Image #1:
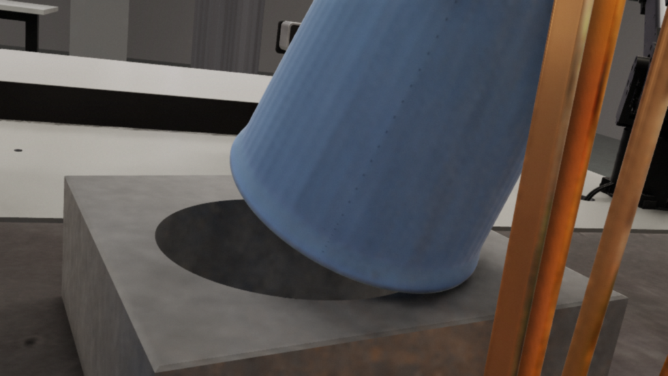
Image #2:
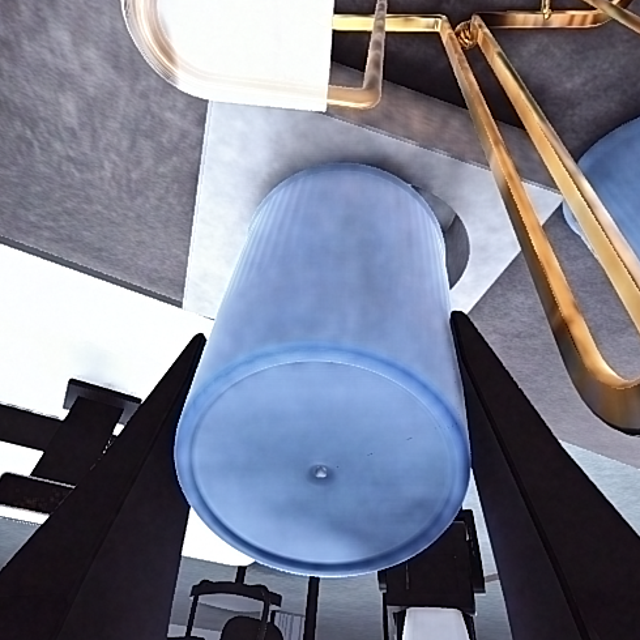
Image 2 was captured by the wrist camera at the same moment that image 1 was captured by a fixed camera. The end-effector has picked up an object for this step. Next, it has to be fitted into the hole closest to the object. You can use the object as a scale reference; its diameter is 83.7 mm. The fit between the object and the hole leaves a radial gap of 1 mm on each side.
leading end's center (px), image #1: (357, 196)
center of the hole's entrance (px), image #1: (295, 240)
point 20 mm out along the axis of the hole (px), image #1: (303, 179)
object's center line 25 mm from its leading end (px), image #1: (392, 130)
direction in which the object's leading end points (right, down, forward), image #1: [-0.39, 0.78, 0.49]
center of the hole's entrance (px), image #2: (374, 257)
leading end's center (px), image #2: (343, 262)
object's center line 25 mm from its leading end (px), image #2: (341, 288)
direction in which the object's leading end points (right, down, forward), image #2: [0.04, -0.32, 0.95]
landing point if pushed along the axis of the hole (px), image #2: (346, 237)
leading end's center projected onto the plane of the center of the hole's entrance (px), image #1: (350, 245)

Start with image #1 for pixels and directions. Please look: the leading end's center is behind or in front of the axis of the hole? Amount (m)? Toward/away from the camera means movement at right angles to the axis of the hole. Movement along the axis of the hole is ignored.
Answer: 0.002 m behind

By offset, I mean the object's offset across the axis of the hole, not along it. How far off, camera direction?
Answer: 2 mm too far from the camera.

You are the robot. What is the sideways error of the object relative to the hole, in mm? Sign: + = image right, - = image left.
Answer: +17 mm

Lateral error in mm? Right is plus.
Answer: 17 mm

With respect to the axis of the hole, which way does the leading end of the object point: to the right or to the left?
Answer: left

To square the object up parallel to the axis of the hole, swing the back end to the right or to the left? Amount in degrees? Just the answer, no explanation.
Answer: 16° left

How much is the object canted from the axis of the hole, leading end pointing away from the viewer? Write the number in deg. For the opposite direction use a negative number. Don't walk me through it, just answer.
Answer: 16

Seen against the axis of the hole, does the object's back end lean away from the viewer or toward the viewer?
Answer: toward
